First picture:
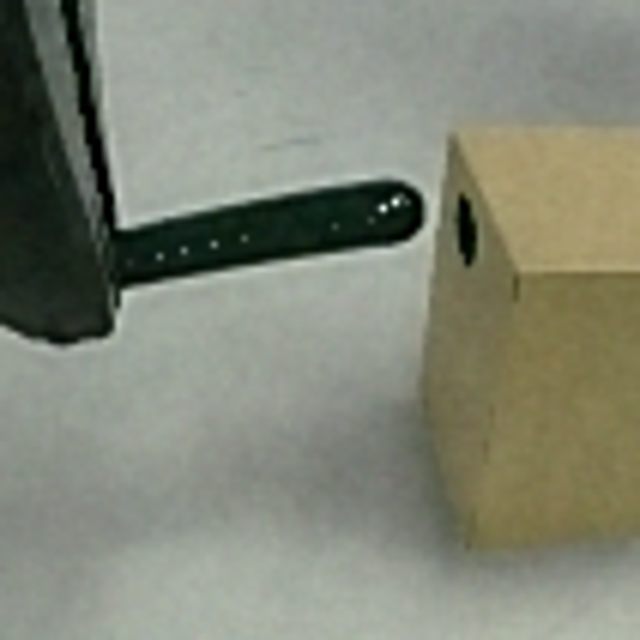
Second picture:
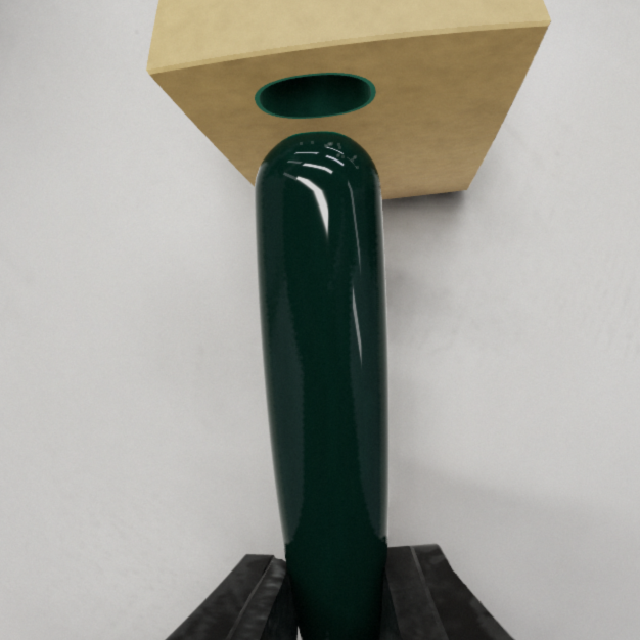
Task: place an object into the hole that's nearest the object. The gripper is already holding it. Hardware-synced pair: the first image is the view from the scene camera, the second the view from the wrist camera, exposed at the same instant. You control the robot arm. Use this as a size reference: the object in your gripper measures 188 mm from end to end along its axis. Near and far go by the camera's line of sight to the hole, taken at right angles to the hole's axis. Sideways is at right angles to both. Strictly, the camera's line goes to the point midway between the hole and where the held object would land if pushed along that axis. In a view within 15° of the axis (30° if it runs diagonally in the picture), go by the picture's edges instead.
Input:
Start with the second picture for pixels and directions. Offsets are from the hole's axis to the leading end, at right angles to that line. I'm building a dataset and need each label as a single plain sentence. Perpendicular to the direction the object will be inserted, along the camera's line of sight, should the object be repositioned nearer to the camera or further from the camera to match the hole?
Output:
It should be repositioned further from the camera.

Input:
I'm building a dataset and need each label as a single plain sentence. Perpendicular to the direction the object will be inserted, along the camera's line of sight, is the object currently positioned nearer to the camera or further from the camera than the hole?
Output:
It is positioned nearer to the camera.

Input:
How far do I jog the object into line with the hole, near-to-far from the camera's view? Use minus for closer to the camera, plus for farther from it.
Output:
+5.8 mm

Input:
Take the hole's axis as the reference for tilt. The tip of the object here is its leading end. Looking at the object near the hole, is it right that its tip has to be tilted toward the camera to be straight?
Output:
No
